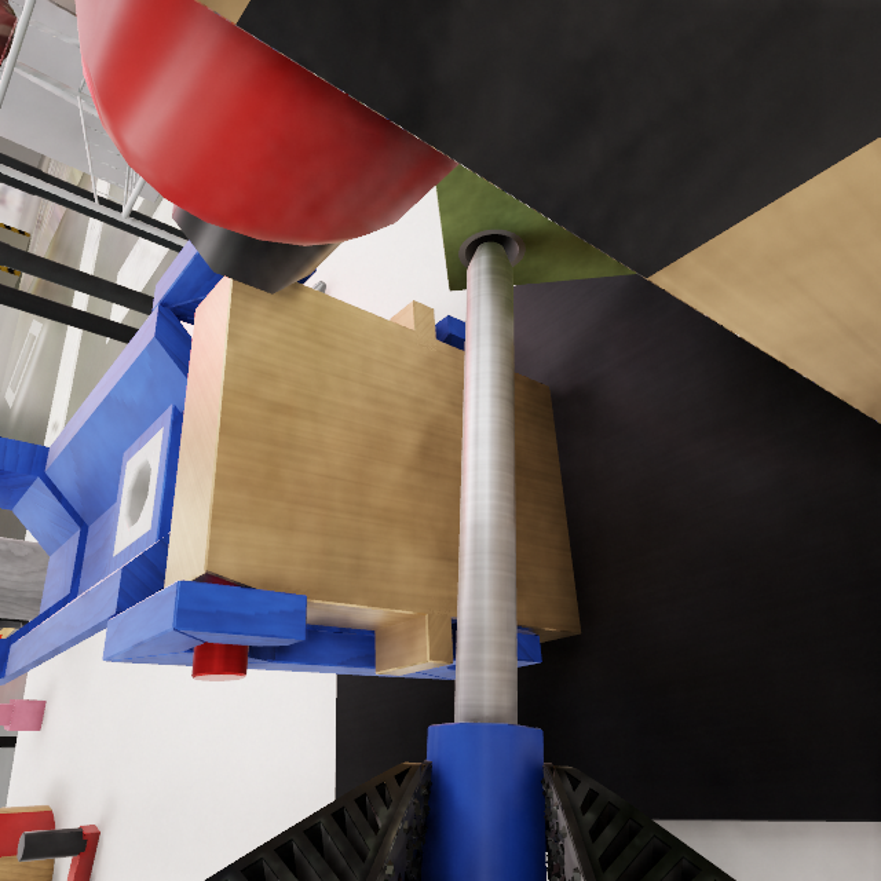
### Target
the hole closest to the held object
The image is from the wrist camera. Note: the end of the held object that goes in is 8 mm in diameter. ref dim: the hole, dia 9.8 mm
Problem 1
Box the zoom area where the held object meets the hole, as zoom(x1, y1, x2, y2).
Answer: zoom(390, 180, 600, 390)
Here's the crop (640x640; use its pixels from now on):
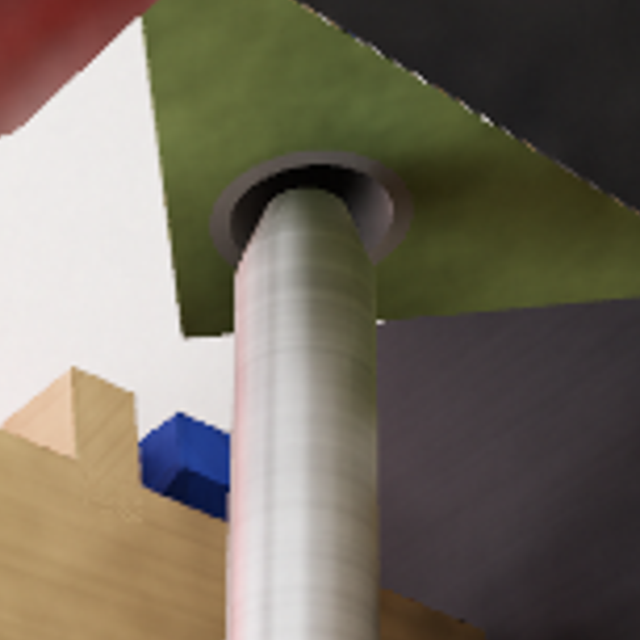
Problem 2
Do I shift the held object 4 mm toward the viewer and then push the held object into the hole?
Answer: Not yet. That move goes the wrong way. Swing the held object's tail end 4.5° to the right and 3.7° away from the viewer, pivoting on its leading end. Move the held object 4 mm away from the viewer. Then push it straight in.
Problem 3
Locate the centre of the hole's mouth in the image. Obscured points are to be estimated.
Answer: (311, 220)
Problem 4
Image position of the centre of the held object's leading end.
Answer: (306, 214)
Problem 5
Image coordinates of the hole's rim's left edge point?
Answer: (229, 230)
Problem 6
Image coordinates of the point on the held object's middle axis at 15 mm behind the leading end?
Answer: (304, 422)
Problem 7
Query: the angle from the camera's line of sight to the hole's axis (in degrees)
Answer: 50.9°
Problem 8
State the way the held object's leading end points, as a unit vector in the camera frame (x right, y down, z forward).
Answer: [0.04, -0.88, 0.47]
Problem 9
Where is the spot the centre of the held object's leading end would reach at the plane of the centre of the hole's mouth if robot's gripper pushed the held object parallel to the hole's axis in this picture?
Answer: (302, 178)
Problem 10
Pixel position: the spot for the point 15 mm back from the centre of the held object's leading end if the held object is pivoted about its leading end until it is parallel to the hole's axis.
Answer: (326, 431)
